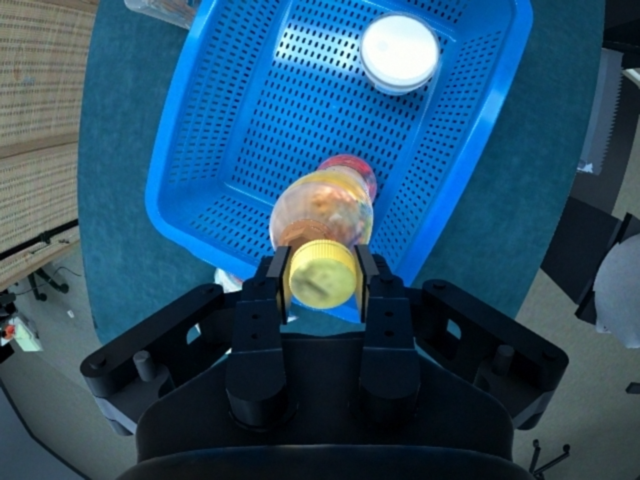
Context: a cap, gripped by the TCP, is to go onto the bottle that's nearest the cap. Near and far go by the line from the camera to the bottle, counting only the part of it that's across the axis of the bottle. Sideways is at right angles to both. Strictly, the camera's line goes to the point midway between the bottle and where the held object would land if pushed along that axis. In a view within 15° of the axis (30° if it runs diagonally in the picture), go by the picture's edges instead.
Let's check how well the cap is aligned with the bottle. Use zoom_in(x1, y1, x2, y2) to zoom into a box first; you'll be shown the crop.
zoom_in(260, 180, 400, 320)
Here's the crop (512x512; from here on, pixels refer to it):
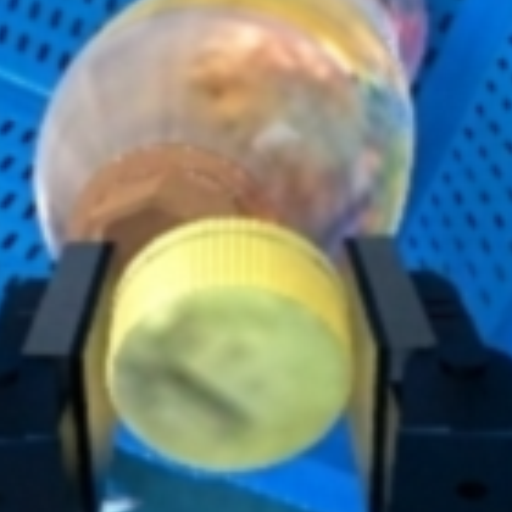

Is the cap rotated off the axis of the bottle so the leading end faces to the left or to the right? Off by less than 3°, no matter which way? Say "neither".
left

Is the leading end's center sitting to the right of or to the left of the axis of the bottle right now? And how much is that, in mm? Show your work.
Leading end at (230, 318), bottle at (156, 284)
Gap along the axis ≈ 5.6 mm
Pushed straight on, it lands at (236, 301)
Its miss has a component of 80.7 px to the right
Scale that way ≈ 7.49 px/mm
Offset = 80.7 / 7.49 = 10.8 mm
Final answer: 10.8 mm right
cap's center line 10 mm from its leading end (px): (231, 365)
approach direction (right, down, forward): [0.16, -0.34, 0.93]
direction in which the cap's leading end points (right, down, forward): [-0.01, -0.50, 0.86]
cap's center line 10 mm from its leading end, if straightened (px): (218, 352)
